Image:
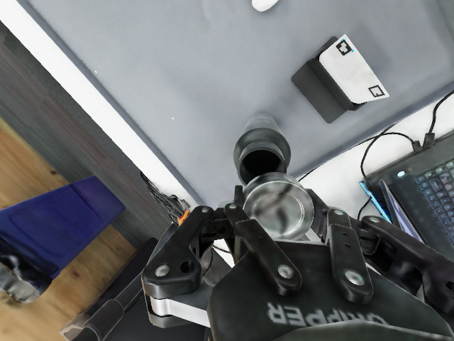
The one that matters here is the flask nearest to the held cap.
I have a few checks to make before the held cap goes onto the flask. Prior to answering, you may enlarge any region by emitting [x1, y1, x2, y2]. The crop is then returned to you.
[220, 130, 350, 260]
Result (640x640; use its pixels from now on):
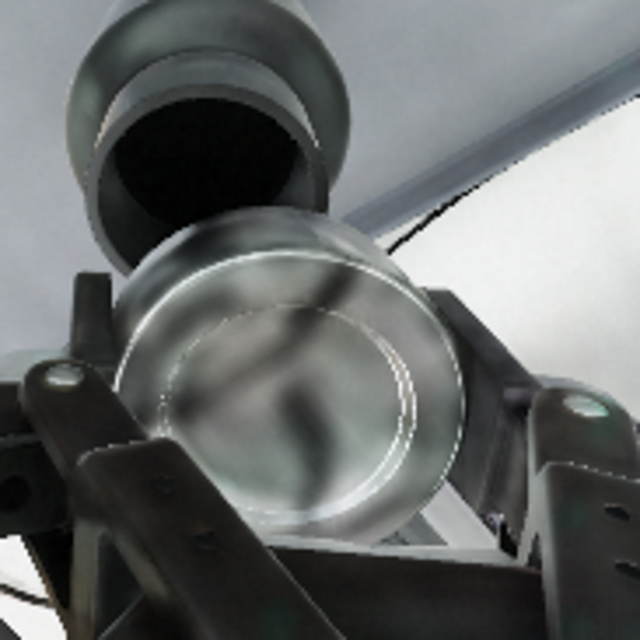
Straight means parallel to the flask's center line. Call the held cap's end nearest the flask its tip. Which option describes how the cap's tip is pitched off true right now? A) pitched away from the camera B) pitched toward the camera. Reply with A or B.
A
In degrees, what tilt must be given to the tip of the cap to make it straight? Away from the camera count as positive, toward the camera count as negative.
-5°
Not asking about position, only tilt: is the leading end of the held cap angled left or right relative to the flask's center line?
Left
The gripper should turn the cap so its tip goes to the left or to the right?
So the tip goes to the right.
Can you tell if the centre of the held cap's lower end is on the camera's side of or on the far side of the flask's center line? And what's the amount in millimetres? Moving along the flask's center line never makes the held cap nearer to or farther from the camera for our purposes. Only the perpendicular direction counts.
20.6 mm to the far side
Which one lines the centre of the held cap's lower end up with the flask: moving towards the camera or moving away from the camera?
Towards
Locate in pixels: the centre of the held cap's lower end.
(261, 354)
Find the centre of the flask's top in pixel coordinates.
(203, 200)
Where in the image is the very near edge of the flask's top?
(193, 82)
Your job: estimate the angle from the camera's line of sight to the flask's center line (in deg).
22
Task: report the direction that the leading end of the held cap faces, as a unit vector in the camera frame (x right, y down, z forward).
[0.08, -0.29, 0.96]
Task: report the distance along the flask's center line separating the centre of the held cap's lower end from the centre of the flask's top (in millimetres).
25.9
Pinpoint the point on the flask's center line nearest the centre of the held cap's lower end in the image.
(204, 255)
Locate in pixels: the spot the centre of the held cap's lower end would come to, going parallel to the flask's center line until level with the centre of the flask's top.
(252, 288)
